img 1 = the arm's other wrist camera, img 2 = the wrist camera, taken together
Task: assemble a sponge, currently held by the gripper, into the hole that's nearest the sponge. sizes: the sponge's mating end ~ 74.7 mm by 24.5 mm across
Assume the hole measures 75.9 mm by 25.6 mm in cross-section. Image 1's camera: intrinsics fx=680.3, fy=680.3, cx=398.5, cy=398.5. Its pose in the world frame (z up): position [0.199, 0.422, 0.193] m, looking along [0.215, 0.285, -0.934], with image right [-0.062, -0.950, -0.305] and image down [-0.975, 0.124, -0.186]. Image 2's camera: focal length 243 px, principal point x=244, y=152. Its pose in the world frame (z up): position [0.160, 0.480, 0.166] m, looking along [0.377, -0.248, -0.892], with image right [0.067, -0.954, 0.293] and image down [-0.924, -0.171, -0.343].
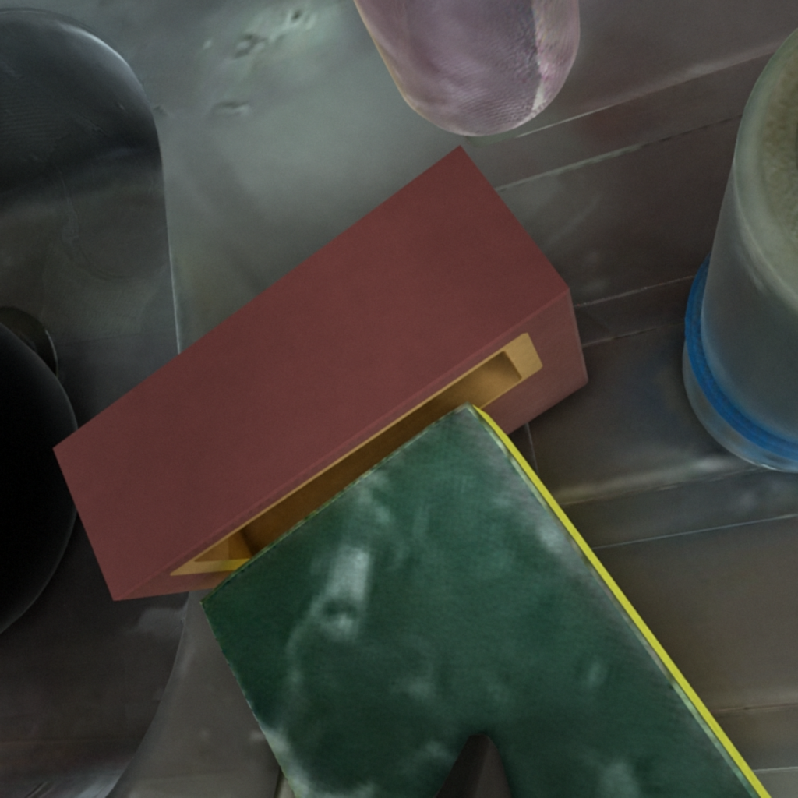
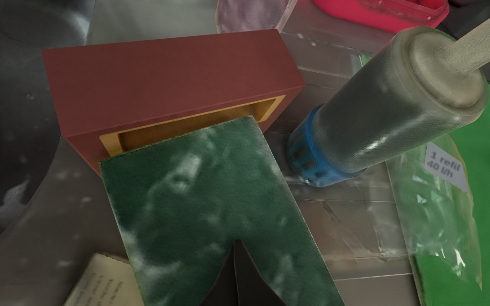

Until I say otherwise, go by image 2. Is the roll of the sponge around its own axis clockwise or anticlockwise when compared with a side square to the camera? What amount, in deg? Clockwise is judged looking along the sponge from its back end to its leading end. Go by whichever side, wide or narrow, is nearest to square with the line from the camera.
clockwise, 10 degrees
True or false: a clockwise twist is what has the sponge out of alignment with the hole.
False
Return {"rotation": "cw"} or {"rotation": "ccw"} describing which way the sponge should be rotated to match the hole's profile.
{"rotation": "cw"}
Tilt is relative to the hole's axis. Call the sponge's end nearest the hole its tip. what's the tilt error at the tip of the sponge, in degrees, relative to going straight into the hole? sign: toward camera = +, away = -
+2°
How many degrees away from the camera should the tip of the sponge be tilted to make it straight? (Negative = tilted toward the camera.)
2°
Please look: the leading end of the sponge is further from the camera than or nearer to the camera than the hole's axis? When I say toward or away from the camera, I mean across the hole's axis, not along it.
further
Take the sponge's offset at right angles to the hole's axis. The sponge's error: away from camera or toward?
Away from the camera.
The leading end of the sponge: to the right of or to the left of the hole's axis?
left
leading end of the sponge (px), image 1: x=345, y=501
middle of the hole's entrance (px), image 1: x=364, y=466
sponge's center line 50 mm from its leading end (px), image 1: x=471, y=706
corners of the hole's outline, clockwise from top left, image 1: x=191, y=562, x=504, y=349, x=522, y=378, x=254, y=558
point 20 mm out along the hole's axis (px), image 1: x=411, y=549
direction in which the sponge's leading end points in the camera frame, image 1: [-0.53, -0.79, 0.30]
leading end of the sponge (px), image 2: x=182, y=141
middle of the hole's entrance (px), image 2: x=202, y=126
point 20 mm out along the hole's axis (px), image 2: x=217, y=163
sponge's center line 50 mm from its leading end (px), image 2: x=221, y=236
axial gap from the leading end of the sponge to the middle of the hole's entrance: 1.8 mm
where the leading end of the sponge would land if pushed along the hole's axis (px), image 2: x=181, y=138
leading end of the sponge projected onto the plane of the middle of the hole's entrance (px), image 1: x=341, y=494
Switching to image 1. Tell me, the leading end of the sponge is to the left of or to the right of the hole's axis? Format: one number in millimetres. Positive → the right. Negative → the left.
-7.2
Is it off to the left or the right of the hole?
left
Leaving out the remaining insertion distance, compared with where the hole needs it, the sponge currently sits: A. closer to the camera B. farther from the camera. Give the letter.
B
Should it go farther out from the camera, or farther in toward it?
Farther in toward the camera, 11.5 mm.
